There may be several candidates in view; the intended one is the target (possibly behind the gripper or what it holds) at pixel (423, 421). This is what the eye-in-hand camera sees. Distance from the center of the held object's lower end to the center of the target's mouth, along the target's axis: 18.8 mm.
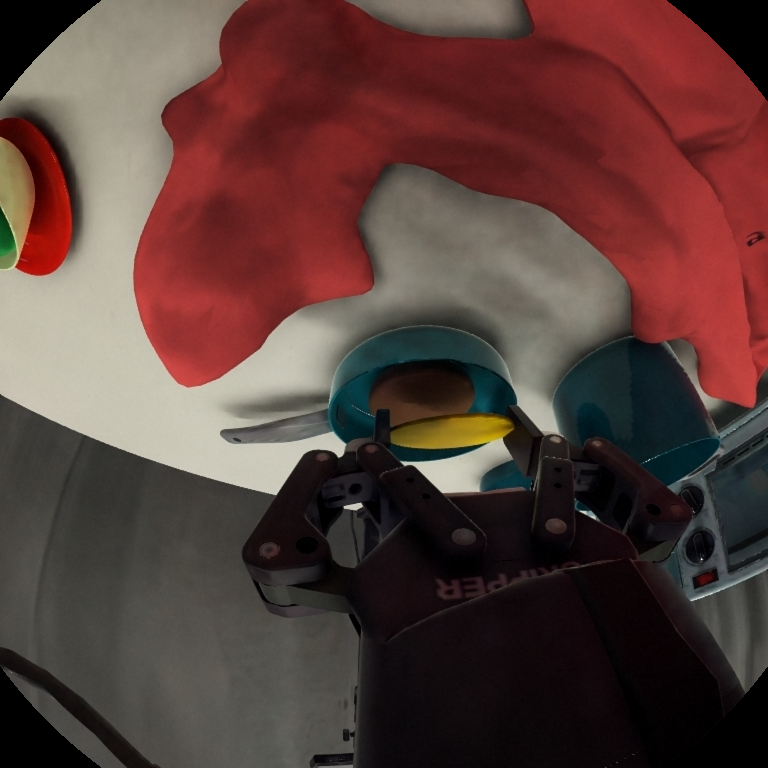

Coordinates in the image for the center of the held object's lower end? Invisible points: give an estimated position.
[450, 431]
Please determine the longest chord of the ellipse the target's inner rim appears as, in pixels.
184 px
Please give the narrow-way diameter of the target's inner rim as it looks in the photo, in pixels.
98 px
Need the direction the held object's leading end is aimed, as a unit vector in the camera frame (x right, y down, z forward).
[-0.01, -0.92, 0.38]
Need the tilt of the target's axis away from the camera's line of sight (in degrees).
60°
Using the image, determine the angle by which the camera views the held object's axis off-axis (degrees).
76°
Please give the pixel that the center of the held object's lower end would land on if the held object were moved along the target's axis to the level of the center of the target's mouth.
[446, 400]
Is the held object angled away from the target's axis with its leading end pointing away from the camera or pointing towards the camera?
Towards
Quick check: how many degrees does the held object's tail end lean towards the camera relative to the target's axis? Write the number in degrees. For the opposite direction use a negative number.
-15
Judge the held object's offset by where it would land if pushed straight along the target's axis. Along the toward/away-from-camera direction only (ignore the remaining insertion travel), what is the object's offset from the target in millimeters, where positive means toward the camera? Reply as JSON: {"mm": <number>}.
{"mm": 20}
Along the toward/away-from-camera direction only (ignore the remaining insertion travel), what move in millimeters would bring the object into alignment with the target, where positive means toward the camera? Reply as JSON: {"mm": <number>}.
{"mm": -20}
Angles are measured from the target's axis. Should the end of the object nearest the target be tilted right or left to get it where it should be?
left
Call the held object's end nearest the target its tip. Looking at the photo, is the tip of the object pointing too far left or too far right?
It's pointing too far right.
